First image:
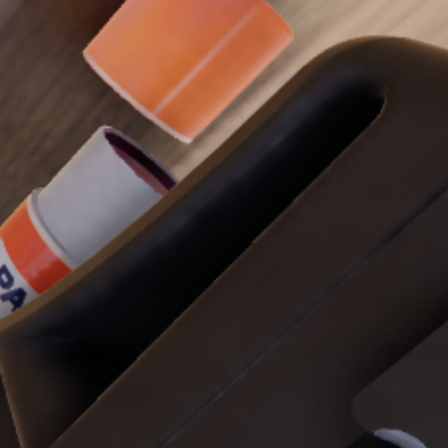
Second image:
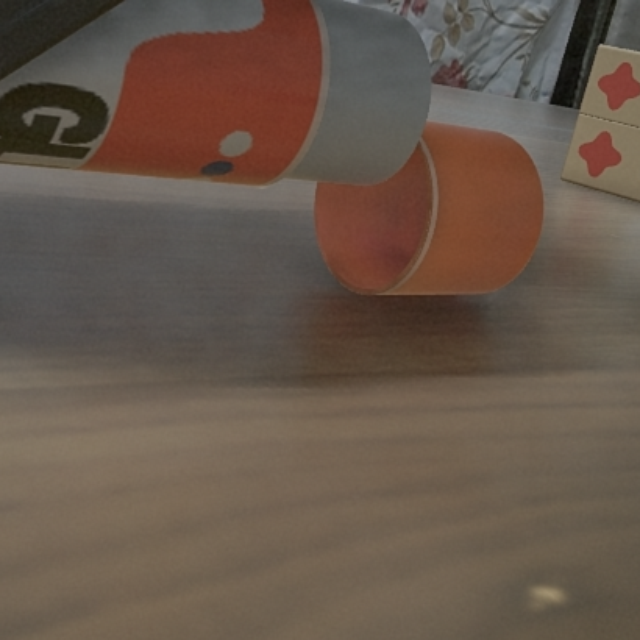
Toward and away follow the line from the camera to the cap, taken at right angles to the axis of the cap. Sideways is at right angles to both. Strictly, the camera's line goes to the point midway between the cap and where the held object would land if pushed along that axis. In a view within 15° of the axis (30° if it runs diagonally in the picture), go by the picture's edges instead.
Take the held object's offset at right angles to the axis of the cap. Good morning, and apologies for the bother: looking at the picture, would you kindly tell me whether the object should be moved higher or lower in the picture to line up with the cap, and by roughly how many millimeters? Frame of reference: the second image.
Lower, by 15.0 mm
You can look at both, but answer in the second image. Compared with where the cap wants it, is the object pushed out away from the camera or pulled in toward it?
Pulled in
